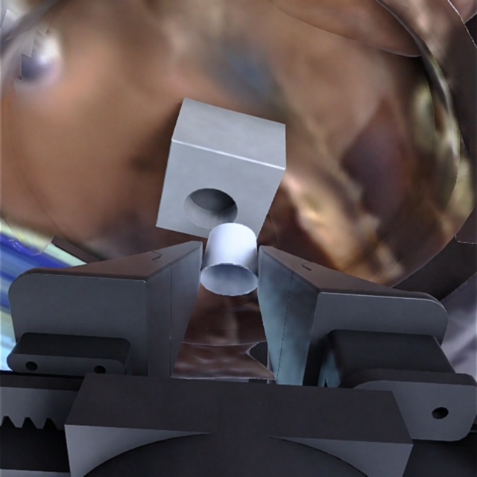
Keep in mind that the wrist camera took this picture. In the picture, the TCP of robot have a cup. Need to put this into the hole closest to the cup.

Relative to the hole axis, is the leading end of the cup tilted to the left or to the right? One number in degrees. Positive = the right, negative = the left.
-1
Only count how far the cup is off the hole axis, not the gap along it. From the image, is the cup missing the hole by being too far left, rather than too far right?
No
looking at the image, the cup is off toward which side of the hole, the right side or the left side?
the right side
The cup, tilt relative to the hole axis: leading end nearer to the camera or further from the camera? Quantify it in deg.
8° nearer
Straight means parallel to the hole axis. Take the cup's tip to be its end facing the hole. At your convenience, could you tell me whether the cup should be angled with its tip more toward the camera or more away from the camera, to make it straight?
Away
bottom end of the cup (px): (232,237)
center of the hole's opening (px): (210,209)
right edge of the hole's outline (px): (237,213)
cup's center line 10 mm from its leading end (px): (230,258)
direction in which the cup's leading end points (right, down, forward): [0.06, -0.79, 0.61]
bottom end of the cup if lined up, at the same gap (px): (206,232)
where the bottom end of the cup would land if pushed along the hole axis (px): (235,214)
